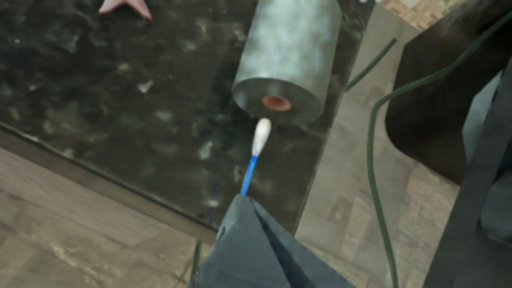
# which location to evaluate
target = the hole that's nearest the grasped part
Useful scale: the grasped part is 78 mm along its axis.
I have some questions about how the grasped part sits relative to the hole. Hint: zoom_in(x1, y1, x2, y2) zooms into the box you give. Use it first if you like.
zoom_in(200, 70, 330, 200)
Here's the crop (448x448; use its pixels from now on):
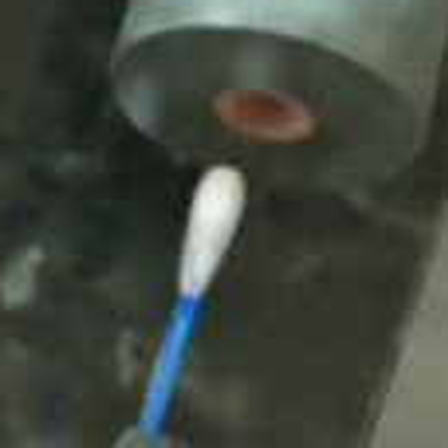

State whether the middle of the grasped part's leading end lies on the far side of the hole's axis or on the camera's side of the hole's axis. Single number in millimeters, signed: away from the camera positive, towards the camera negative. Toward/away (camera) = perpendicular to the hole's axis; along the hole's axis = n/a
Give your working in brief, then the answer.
Leading end at (228, 169), hole at (263, 115)
Gap along the axis ≈ 5.9 mm
Pushed straight in, it lands at (239, 126)
Its miss has a component of 16.7 px away from the camera
Scale that way ≈ 3.88 px/mm
Offset = 16.7 / 3.88 = 4.3 mm
So: 4.3

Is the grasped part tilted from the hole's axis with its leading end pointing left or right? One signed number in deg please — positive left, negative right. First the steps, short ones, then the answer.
Leading end at (228, 169)
30 mm back along its center line: (155, 406)
If it were straight, that would be at (168, 402)
The difference has a component of 12.7 px left
At about 8.76 px/mm, that's 12.7 / 8.76 = 1.4 mm
Its tail end leans asin(1.4 / 30) = 3° that way, so its leading end points right
So: -3

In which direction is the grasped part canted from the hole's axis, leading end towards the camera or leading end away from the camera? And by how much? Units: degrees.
towards, 9 deg
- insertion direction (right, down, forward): [0.24, -0.90, 0.37]
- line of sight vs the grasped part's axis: 73 deg
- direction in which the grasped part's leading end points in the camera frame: [0.29, -0.93, 0.22]
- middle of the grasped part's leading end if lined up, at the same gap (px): (253, 158)
